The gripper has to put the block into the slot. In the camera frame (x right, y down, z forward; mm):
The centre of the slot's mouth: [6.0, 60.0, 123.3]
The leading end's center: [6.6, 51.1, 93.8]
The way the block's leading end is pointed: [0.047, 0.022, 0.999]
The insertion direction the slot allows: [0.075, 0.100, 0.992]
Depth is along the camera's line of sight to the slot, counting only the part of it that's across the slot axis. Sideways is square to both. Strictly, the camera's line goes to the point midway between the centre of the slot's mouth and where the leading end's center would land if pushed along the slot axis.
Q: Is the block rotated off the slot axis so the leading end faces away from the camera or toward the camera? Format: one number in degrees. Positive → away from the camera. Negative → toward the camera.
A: -4.4
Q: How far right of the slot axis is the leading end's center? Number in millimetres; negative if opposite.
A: 2.7
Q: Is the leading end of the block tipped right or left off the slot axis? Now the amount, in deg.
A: left, 1.8 degrees
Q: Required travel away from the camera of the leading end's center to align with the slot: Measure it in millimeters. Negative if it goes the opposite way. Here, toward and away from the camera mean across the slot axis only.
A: 6.0
